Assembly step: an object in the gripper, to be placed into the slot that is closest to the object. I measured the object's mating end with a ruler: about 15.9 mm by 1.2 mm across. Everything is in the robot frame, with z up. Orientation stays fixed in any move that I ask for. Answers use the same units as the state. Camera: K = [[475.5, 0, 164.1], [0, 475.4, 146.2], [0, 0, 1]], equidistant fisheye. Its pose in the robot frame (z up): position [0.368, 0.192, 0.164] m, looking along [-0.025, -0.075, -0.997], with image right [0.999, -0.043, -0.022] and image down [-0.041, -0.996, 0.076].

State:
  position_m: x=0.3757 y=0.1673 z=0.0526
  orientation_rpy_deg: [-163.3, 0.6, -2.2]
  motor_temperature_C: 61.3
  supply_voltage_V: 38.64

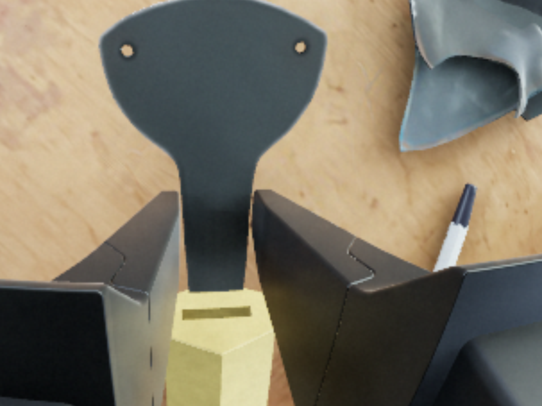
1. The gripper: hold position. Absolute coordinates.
x=0.3757 y=0.1673 z=0.0526
